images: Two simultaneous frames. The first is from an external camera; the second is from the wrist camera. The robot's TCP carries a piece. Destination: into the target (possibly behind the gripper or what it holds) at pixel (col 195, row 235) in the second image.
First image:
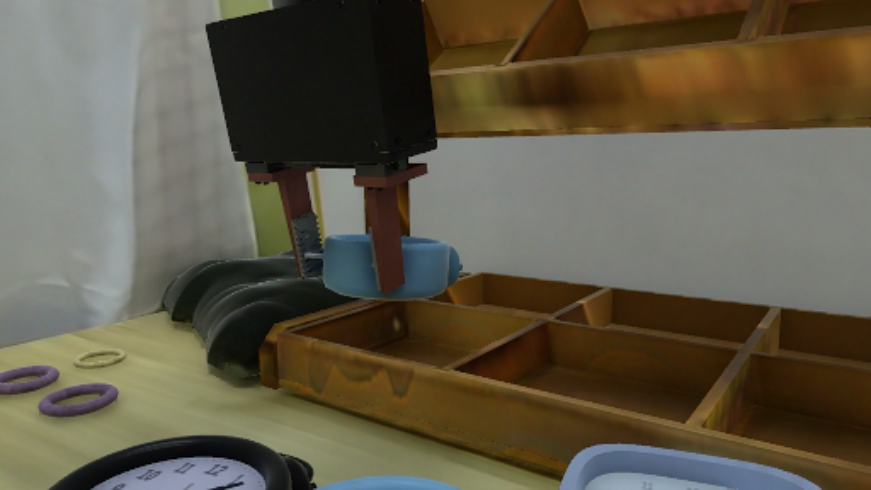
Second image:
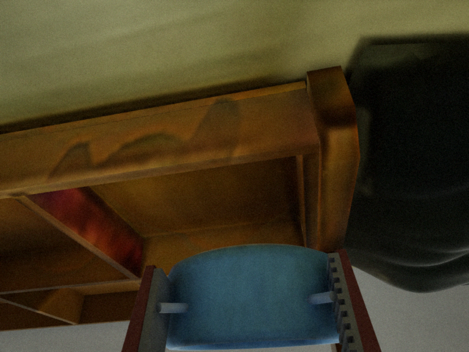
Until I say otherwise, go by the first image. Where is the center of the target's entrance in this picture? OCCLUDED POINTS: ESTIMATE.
(418, 326)
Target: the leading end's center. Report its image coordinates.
(385, 291)
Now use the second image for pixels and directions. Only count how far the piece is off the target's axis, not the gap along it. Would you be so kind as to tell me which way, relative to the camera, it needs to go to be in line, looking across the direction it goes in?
Away from the camera
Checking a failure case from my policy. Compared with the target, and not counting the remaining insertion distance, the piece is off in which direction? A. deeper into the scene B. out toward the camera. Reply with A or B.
B
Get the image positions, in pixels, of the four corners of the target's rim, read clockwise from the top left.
(22, 195), (303, 154), (307, 261), (138, 278)
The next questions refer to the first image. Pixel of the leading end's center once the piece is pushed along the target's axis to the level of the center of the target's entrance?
(385, 318)
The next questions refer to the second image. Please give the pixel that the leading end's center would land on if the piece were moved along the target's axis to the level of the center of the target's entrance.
(250, 230)
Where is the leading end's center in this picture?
(252, 265)
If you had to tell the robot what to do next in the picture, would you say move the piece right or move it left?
I'd say move it left.
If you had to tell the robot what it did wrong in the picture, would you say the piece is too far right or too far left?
I'd say it's too far right.
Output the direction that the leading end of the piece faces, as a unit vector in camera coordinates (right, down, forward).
[-0.04, -0.87, 0.49]
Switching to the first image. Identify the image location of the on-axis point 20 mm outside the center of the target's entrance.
(418, 297)
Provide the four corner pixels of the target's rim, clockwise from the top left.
(289, 332), (402, 297), (540, 319), (442, 368)
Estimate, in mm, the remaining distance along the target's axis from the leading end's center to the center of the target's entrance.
19.8 mm
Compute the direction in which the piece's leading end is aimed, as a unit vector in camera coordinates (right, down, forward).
[-0.06, 1.00, 0.08]
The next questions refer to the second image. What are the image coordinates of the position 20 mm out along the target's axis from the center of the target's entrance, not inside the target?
(194, 270)
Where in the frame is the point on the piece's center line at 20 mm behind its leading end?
(255, 305)
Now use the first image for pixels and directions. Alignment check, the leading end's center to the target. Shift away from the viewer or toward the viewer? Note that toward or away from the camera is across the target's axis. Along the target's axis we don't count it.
toward
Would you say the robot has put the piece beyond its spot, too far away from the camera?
Yes
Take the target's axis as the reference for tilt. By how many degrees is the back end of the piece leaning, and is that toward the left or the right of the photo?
4.1°, toward the right.
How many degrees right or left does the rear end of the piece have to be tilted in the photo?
4.1° left.
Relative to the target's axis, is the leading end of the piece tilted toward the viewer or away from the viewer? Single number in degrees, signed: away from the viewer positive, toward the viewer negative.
-3.8
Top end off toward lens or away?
away
